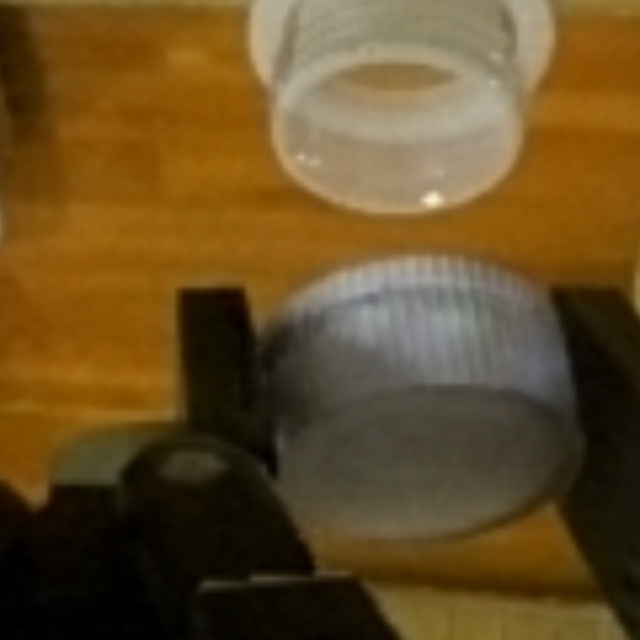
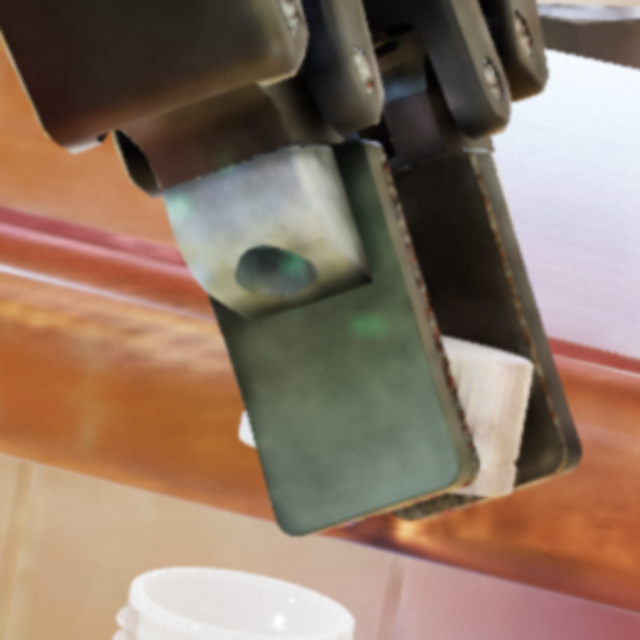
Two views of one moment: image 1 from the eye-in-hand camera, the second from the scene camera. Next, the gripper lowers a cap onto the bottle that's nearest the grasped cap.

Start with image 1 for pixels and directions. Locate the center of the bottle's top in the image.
(394, 138)
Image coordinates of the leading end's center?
(403, 346)
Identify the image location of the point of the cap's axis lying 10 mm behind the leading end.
(418, 431)
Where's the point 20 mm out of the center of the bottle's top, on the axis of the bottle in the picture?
(388, 295)
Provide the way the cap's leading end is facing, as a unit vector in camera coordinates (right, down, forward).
[0.00, -0.75, 0.66]
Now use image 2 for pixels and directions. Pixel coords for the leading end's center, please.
(374, 466)
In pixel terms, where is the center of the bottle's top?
(243, 603)
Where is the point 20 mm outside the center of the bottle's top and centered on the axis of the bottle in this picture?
(275, 429)
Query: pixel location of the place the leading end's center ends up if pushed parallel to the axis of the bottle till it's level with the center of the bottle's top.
(345, 624)
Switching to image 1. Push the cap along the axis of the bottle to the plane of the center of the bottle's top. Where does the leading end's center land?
(408, 208)
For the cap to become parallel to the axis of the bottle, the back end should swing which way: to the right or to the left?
left
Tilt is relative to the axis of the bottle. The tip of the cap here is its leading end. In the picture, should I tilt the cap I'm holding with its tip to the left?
No
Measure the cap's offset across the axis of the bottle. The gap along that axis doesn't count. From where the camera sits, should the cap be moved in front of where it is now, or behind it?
in front
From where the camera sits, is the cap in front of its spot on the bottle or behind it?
behind
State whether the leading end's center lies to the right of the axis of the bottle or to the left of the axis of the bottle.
right
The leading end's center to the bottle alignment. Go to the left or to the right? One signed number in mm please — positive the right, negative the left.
-1.6
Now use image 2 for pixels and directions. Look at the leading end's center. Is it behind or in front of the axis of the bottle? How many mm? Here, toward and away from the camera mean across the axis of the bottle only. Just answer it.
0.7 mm in front
